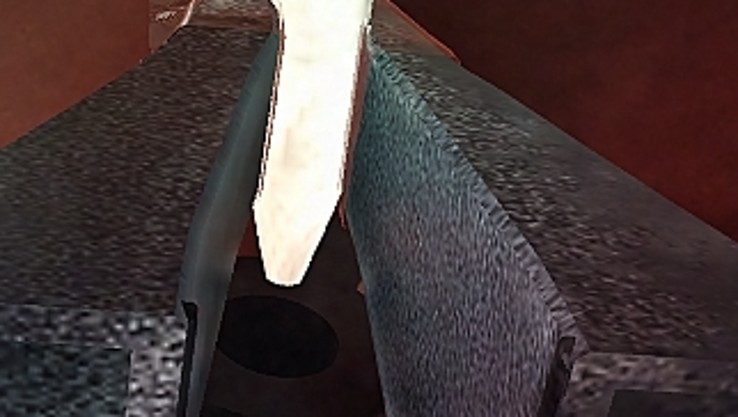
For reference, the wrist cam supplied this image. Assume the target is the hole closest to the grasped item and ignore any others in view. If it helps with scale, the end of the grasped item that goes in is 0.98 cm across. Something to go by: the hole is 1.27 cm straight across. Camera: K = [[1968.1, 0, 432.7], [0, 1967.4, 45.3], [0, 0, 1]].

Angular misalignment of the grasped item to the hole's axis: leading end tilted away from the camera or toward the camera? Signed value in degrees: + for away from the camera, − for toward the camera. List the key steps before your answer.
If it were straight, the grasped item would be seen about 56° from end-on
It's seen about 63° from end-on
Its rear end leans 63 - 56 = 7° away from the camera, so its leading end points toward the camera
So: -7
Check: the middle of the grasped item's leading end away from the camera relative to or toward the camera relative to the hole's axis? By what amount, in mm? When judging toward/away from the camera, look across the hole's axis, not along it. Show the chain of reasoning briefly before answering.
Leading end at (283, 276), hole at (274, 335)
Gap along the axis ≈ 3.3 mm
Pushed straight in, it lands at (276, 304)
Its miss has a component of 30.6 px away from the camera
Scale that way ≈ 6.01 px/mm
Offset = 30.6 / 6.01 = 5.1 mm
So: Away, 5.1 mm
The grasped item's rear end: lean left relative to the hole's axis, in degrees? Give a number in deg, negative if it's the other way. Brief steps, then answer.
Leading end at (283, 276)
20 mm back along its center line: (307, 87)
If it were straight, that would be at (328, 101)
The difference has a component of 24.1 px left
At about 10.74 px/mm, that's 24.1 / 10.74 = 2.2 mm
Its rear end leans asin(2.2 / 20) = 6° that way, so its leading end points right
So: 6
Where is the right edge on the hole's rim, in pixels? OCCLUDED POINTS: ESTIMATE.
(339, 351)
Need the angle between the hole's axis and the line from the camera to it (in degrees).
54°
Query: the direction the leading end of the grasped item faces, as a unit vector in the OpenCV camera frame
[-0.14, 0.93, 0.34]
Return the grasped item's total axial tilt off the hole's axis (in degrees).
9°
